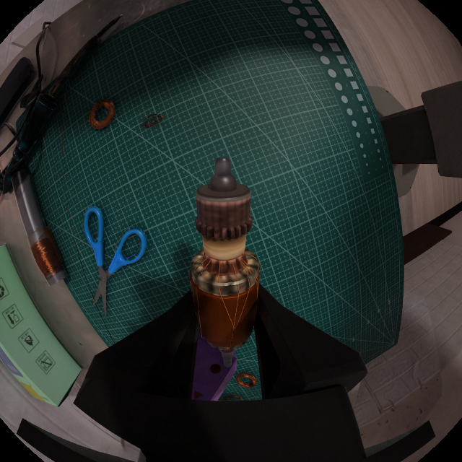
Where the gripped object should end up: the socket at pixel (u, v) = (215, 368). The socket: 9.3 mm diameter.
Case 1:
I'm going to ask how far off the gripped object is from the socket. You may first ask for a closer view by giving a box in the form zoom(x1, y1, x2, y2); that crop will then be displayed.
zoom(180, 300, 280, 400)
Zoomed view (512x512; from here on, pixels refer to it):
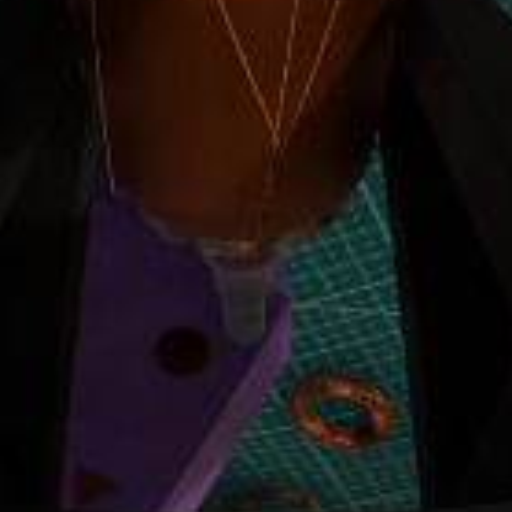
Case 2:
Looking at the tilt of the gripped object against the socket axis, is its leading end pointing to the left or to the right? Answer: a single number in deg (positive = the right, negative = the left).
0
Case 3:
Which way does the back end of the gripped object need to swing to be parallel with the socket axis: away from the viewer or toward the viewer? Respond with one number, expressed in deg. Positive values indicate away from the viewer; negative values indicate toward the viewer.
-3
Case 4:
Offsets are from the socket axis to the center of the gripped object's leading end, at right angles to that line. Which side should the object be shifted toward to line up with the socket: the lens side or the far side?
the far side
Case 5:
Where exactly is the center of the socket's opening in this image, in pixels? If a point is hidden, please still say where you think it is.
[182, 351]
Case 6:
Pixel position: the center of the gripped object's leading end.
[245, 328]
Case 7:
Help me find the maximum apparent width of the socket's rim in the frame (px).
55
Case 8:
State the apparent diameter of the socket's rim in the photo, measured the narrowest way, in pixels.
48
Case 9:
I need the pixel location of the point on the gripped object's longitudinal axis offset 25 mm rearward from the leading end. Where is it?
[242, 260]
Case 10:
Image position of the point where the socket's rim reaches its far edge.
[180, 327]
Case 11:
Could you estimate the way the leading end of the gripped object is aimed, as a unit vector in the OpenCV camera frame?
[0.00, 0.88, 0.48]
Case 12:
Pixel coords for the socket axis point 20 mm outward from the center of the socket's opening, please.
[174, 310]
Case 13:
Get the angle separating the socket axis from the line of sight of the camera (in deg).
20
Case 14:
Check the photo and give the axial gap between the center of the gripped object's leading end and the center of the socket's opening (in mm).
14.4
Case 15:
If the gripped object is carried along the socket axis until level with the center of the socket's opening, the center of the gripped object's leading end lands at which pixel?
[246, 357]
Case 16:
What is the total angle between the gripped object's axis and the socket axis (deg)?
3
